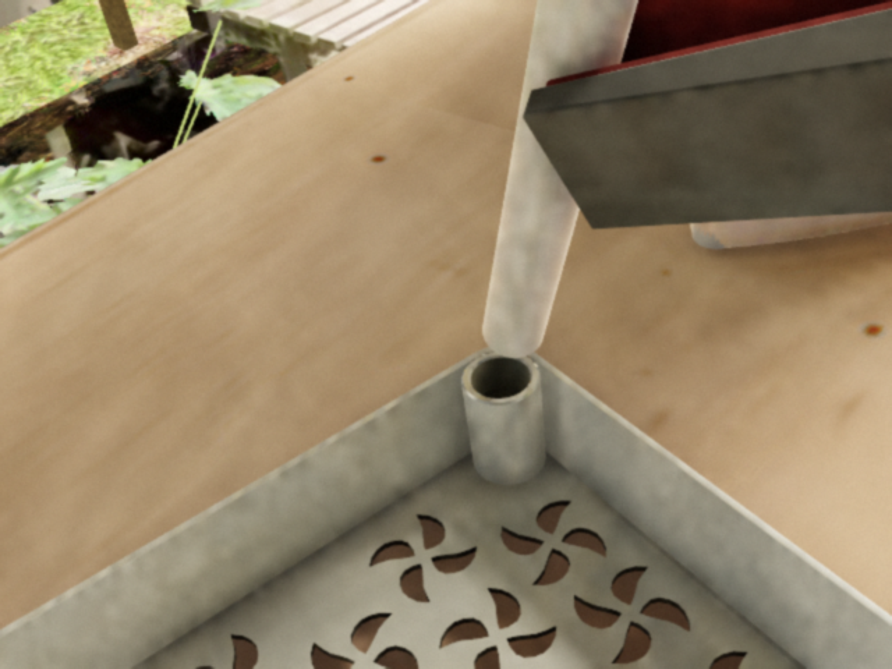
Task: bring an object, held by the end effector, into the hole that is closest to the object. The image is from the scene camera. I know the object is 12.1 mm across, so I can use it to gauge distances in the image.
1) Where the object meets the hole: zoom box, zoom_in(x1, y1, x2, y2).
zoom_in(360, 140, 700, 480)
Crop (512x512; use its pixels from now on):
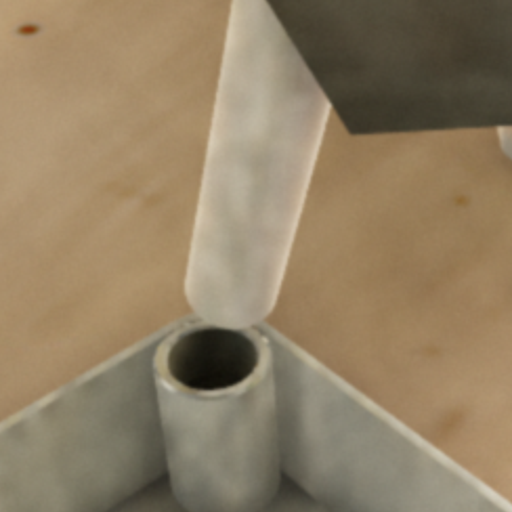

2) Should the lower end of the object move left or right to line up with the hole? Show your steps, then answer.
Bottom at [230, 289], hole at [212, 356]
Gap along the axis ≈ 10.4 mm
Pushed straight in, it lands at [236, 347]
Its miss has a component of 24.9 px right
Scale that way ≈ 7.35 px/mm
Offset = 24.9 / 7.35 = 3.4 mm
=> Left

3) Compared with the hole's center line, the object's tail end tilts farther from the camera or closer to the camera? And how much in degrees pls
21 degrees closer

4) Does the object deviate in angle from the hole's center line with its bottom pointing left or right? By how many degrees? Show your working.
Bottom at [230, 289]
30 mm back along its center line: [259, 159]
If it were straight, that would be at [212, 97]
The difference has a component of 39.4 px right
At about 8.61 px/mm, that's 39.4 / 8.61 = 4.6 mm
Its tail end leans asin(4.6 / 30) = 9° that way, so its bottom points left
=> 9 degrees left

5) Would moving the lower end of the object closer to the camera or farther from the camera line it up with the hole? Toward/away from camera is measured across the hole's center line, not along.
Closer

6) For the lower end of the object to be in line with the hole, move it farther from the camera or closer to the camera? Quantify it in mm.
1.3 mm closer
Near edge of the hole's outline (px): [214, 388]
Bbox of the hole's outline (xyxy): [167, 326, 257, 388]
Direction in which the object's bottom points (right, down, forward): [-0.05, 0.49, 0.87]
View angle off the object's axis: 31 degrees
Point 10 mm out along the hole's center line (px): [206, 301]
